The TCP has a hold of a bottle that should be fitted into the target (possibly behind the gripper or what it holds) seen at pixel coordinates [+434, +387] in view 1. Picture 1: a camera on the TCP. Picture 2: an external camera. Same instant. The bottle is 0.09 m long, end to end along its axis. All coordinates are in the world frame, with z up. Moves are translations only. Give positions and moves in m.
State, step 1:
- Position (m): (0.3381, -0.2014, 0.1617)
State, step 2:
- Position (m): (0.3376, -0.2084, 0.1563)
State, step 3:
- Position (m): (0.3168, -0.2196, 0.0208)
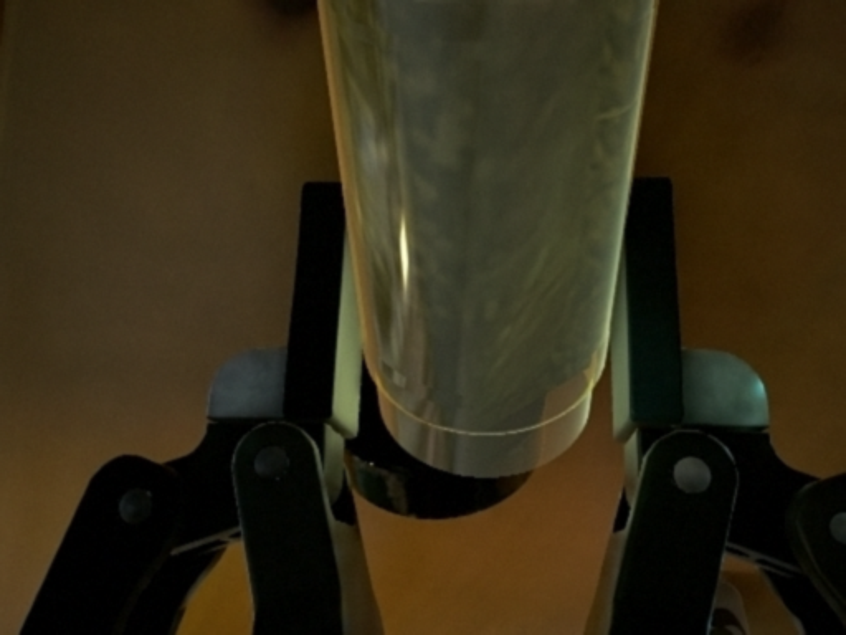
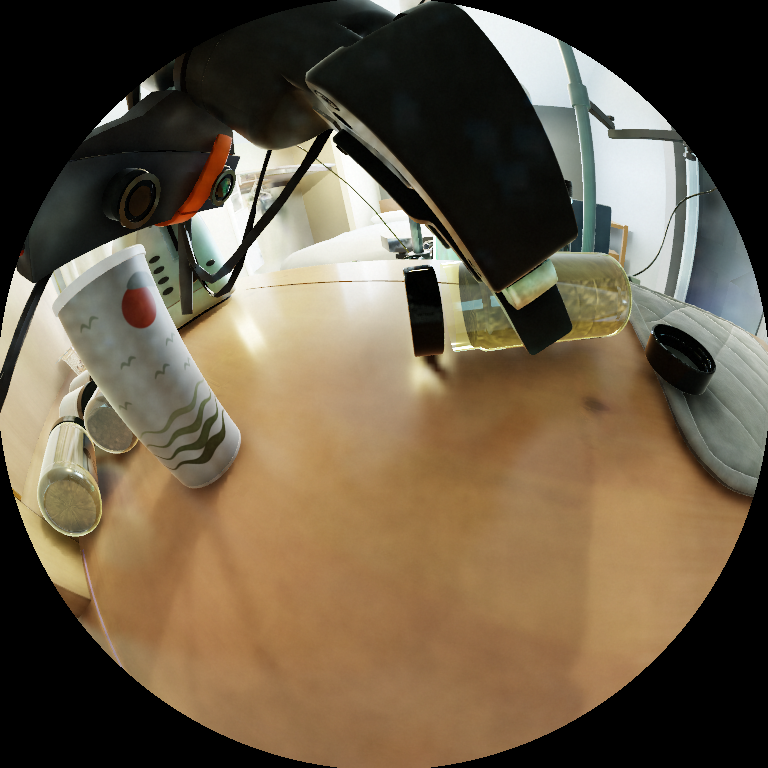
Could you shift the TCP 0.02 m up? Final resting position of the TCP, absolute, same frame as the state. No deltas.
(0.3168, -0.2196, 0.0408)
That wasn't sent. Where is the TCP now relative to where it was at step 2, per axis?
(-0.0208, -0.0112, -0.1355)
